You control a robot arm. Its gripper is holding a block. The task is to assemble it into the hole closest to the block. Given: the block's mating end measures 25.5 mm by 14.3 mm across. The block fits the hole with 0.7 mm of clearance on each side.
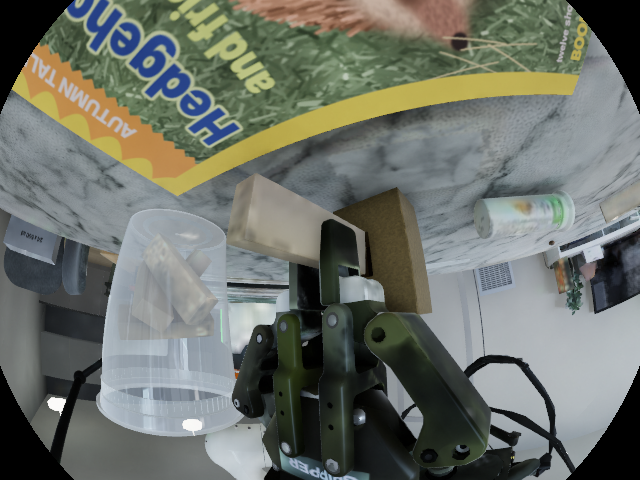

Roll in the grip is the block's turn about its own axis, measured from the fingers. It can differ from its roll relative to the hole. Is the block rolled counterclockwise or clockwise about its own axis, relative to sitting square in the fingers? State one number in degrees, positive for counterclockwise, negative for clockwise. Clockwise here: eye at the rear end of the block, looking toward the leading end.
-7

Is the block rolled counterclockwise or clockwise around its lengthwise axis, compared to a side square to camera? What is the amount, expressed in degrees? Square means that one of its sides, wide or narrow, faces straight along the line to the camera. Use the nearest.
26° counterclockwise

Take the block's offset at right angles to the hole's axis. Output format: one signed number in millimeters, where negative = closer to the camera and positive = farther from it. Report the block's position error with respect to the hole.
1.6

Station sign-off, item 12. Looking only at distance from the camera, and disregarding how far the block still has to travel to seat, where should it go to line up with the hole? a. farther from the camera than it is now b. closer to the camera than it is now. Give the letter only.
b

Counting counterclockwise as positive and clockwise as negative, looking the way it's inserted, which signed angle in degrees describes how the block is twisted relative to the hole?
-6°

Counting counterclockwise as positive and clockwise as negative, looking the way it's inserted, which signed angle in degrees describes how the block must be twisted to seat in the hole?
6°

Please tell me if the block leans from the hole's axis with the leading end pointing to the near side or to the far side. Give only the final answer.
Near side
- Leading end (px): (355, 254)
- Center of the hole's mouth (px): (358, 255)
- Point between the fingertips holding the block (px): (322, 232)
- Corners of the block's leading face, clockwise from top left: (345, 235), (365, 230), (366, 274), (344, 277)
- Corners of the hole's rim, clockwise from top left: (345, 237), (367, 230), (373, 275), (349, 280)
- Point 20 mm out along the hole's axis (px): (338, 247)
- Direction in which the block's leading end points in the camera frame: [0.65, 0.26, 0.72]
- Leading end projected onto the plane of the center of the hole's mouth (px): (356, 254)
